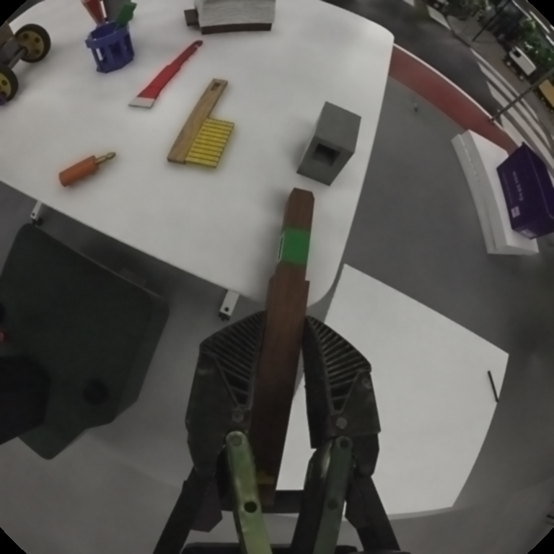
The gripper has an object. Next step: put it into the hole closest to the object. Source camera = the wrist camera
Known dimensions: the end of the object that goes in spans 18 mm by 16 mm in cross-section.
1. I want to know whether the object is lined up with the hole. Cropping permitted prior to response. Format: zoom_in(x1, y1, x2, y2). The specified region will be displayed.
zoom_in(200, 120, 390, 310)
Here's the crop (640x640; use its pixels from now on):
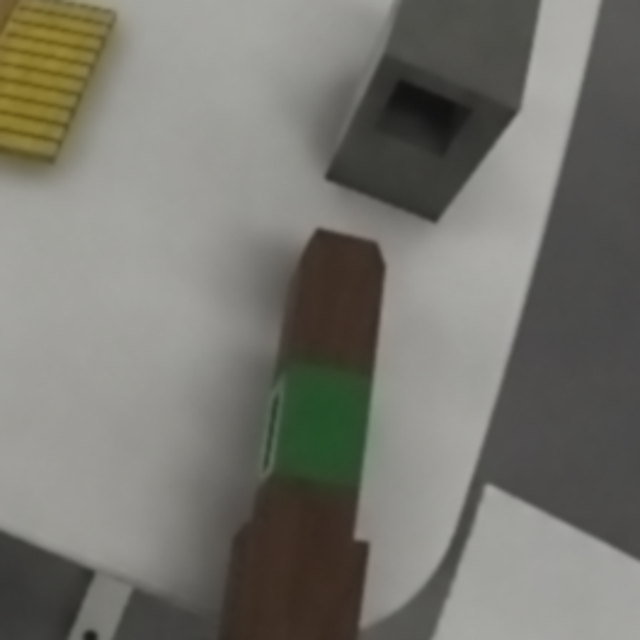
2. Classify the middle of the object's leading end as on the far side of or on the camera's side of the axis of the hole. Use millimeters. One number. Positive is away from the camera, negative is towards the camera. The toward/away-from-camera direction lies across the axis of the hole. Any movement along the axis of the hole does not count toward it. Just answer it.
7.8
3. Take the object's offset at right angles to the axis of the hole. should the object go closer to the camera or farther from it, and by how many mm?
closer to the camera, 7.8 mm
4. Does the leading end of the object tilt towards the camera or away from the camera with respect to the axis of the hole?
Towards
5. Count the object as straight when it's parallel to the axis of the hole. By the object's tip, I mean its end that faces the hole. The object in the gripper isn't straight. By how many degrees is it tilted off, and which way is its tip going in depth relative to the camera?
2°, tip toward the camera
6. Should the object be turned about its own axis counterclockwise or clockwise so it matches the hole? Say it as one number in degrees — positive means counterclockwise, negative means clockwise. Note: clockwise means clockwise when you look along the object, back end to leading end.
-1
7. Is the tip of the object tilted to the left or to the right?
The tip is tilted to the left.
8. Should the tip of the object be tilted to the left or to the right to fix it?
The tip should be tilted to the right.
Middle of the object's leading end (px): (338, 250)
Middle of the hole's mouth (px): (421, 119)
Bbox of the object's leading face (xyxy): [299, 225, 380, 274]
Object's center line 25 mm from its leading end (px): (323, 361)
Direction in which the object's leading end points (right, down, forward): [0.15, -0.97, 0.20]
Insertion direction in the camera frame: [0.29, -0.93, 0.22]
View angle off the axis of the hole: 48°
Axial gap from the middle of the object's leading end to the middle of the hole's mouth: 34.4 mm
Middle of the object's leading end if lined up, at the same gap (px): (385, 243)
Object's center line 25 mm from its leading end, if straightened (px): (304, 355)
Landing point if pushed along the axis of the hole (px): (377, 129)
